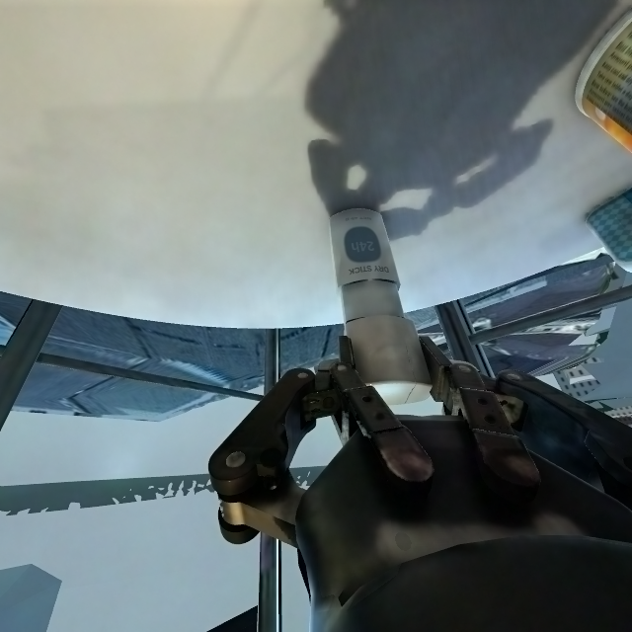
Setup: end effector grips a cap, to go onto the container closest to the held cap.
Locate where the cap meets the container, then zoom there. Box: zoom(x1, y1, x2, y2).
zoom(280, 270, 430, 420)
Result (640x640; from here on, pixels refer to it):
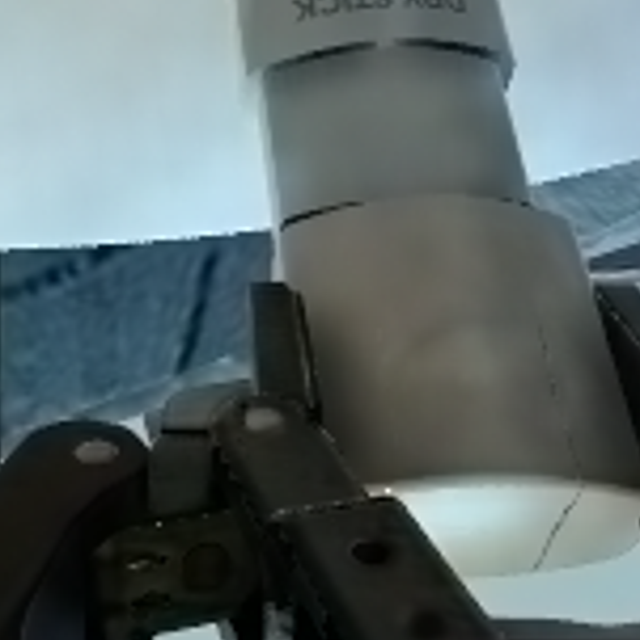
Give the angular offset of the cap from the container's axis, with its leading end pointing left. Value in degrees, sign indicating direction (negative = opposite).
-1
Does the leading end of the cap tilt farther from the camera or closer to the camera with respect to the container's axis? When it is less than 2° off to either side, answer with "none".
farther
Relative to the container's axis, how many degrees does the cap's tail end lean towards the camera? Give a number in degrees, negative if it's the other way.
12
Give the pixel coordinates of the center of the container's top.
(402, 236)
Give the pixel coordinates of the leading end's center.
(419, 257)
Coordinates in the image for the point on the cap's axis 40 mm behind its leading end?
(463, 496)
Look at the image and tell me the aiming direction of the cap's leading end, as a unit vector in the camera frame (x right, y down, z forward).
[0.01, -0.75, 0.66]
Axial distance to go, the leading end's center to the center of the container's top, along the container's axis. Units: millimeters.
4.1 mm
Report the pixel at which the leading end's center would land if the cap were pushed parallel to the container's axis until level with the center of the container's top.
(414, 234)
